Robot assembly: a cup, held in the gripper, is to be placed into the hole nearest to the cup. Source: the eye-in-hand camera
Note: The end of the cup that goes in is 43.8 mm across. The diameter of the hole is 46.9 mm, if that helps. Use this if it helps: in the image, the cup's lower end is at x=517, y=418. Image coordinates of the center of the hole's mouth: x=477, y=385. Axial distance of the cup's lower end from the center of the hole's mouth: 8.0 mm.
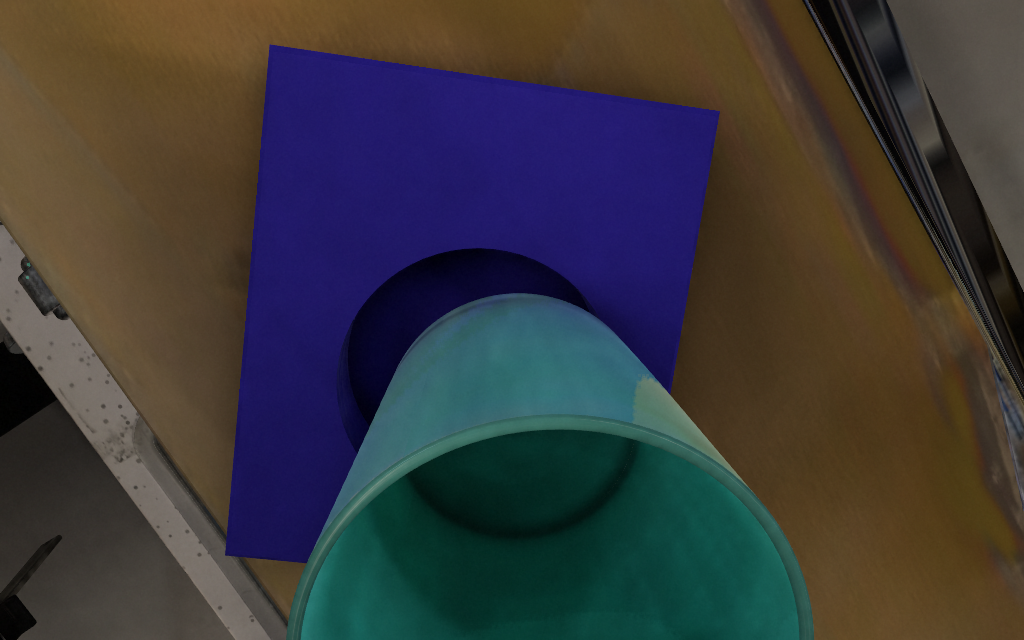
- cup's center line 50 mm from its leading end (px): x=539, y=569
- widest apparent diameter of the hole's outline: 279 px
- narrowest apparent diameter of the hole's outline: 266 px
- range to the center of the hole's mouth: 15.5 cm
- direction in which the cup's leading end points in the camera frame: [-0.04, -0.22, 0.97]
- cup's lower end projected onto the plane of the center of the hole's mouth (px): x=513, y=404

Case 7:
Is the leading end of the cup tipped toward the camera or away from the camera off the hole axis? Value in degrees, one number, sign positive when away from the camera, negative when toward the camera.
-1

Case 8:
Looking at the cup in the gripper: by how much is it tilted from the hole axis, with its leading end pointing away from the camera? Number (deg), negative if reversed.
-1

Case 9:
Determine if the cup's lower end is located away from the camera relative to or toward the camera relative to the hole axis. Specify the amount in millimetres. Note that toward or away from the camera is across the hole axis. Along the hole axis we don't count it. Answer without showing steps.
away, 4.5 mm
